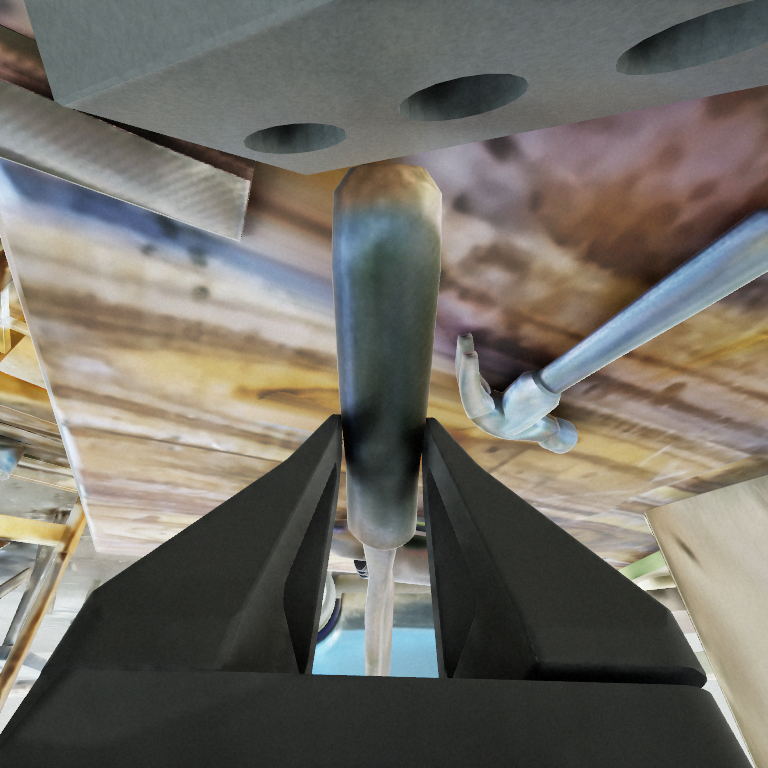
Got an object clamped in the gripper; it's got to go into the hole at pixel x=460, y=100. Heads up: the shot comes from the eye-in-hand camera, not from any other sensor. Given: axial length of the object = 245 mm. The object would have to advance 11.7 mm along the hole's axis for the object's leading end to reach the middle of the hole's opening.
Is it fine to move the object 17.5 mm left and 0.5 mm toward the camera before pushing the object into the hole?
No. That move goes the wrong way. Swing the object's rear end 6° right and 2° toward the camera, pivoting on its leading end. Shift the object 17.5 mm right and 0.5 mm toward the camera. Then push it straight in.
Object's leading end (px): (387, 170)
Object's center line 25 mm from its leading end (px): (385, 278)
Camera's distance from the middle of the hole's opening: 10.6 cm
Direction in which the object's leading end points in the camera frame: [0.01, -0.93, -0.37]
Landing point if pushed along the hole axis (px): (382, 112)
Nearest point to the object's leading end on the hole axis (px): (461, 160)
